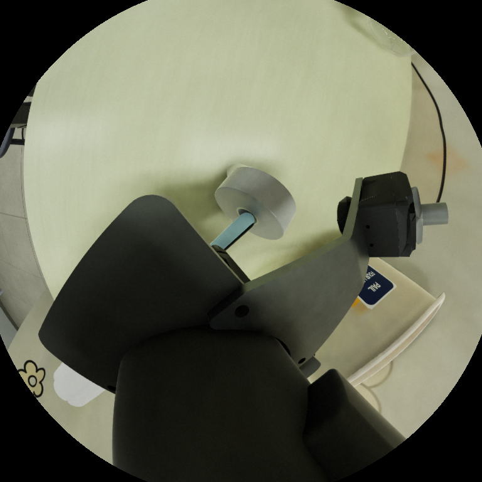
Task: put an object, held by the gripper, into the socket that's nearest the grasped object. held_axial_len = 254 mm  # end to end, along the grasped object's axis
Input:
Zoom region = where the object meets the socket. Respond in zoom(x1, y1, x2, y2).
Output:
zoom(190, 180, 290, 280)
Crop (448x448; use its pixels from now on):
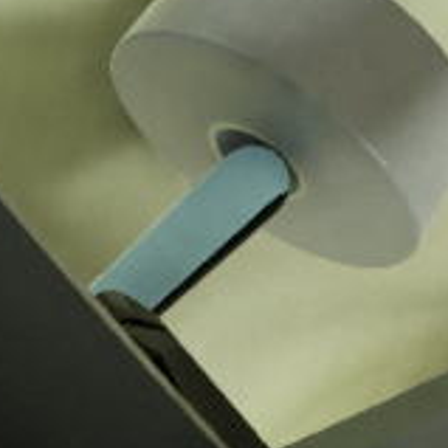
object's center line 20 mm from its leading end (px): (196, 231)
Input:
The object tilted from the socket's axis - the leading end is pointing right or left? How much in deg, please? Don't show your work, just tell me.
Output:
13° right
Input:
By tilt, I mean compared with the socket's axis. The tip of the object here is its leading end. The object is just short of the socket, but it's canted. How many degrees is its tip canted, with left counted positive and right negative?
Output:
-13°
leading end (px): (277, 160)
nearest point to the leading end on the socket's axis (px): (253, 167)
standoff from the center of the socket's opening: 1.1 mm
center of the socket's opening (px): (256, 162)
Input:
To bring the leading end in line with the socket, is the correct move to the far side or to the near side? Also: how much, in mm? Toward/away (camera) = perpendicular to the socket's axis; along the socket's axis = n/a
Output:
9.3 mm to the far side
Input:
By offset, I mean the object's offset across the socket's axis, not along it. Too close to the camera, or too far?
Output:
Too close.
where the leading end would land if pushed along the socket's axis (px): (280, 155)
